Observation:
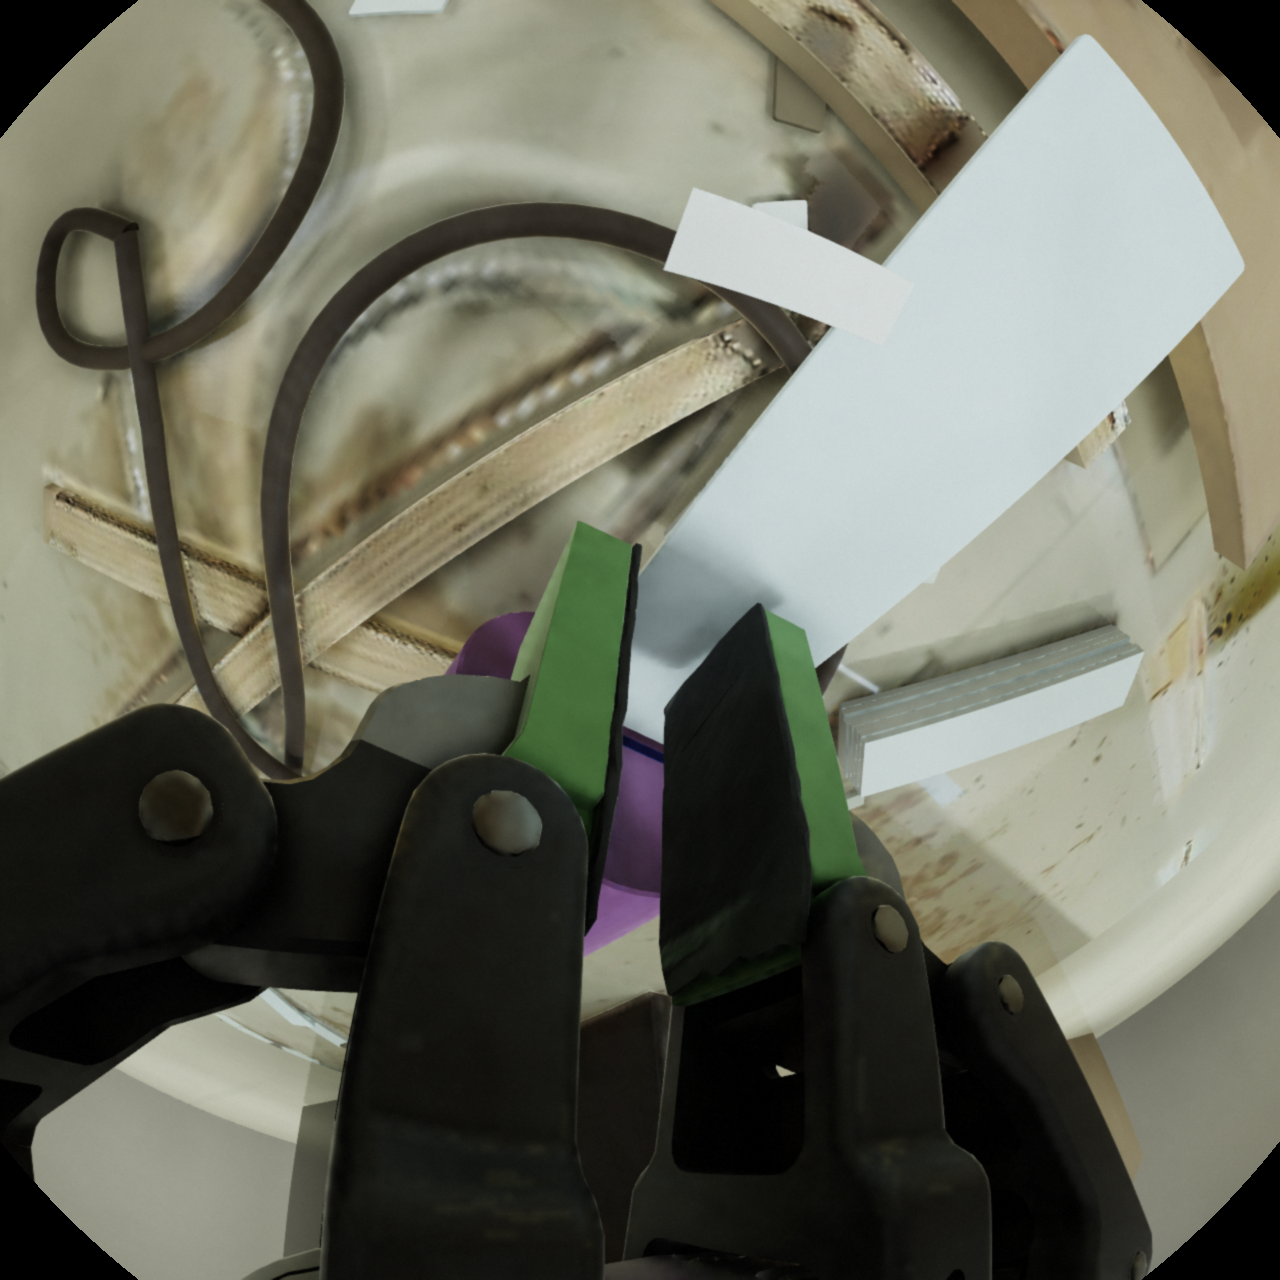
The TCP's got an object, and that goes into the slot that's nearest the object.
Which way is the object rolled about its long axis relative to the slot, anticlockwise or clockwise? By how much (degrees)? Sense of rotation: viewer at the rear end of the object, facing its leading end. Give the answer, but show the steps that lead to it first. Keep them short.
Across its leading end, its midline runs from [552, 689] to [693, 755]
Matched to the slot, that would run from [550, 698] to [694, 746]
So it's rolled about 7° clockwise
=> 7° clockwise
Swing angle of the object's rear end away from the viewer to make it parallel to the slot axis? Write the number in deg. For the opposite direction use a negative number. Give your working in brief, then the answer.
If it were straight, the object would be seen about 58° from end-on
It's seen about 41° from end-on
Its rear end leans 58 - 41 = 17° toward the viewer, so its leading end points away from the viewer
=> 17
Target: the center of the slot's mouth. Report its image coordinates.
[615, 736]
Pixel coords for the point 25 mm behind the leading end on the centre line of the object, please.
[699, 651]
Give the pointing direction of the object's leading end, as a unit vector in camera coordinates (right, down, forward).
[-0.48, 0.56, 0.67]
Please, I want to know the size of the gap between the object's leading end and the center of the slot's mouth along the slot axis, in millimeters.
2.2
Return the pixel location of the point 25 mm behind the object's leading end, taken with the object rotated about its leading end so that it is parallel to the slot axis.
[715, 636]
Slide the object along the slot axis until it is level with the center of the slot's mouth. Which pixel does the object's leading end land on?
[618, 731]
